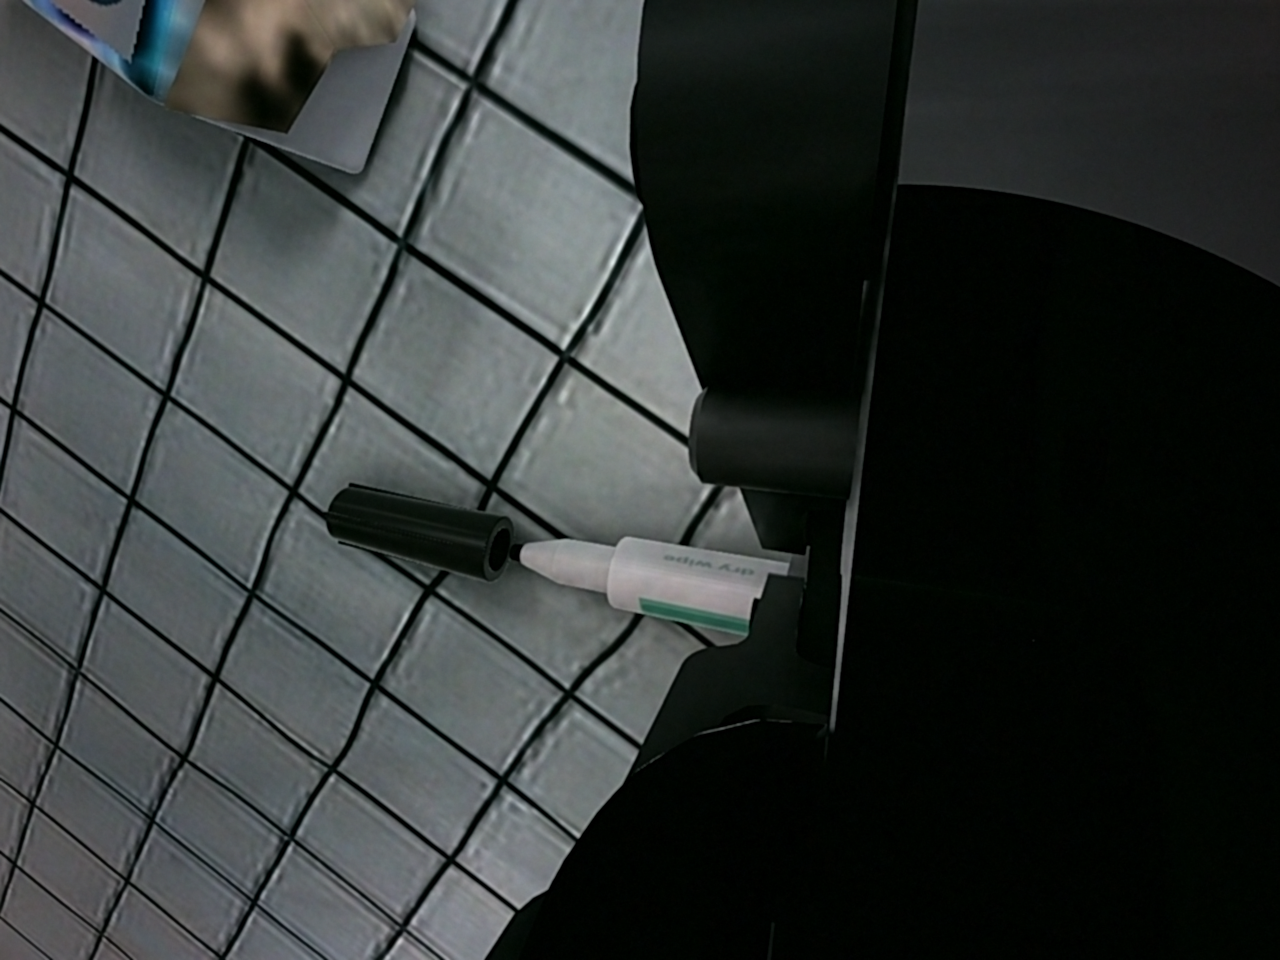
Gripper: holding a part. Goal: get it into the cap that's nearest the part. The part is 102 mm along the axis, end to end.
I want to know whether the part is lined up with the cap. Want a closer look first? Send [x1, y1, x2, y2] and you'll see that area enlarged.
[430, 440, 630, 640]
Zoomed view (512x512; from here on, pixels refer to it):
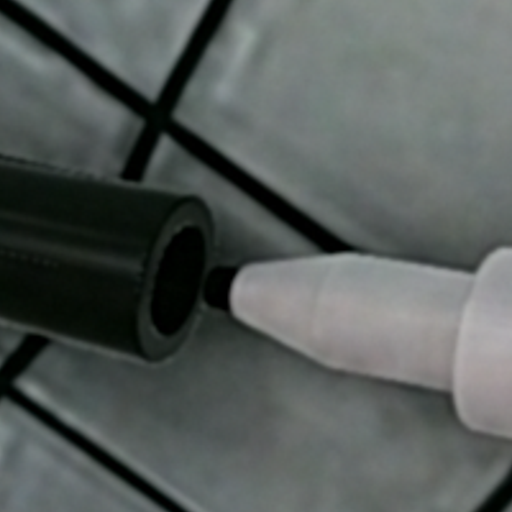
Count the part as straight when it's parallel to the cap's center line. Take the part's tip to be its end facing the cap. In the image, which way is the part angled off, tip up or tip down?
Tip down
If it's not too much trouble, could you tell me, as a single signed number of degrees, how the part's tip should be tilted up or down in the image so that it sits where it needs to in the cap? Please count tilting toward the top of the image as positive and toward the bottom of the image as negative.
+2°
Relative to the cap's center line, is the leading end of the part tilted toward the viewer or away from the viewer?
Away
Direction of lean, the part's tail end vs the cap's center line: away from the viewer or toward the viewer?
Toward
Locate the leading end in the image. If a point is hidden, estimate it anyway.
x=214, y=286
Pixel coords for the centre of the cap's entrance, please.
x=178, y=280
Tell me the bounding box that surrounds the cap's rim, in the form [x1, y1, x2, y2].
[152, 226, 204, 335]
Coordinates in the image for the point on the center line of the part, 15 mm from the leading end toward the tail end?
x=361, y=313
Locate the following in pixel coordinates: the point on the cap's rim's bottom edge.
x=164, y=335
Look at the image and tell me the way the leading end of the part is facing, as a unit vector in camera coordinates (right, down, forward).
[-0.93, -0.12, 0.36]
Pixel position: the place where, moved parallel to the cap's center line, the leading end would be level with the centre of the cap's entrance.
x=179, y=277
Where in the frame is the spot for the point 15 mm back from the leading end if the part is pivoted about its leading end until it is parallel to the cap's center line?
x=370, y=322
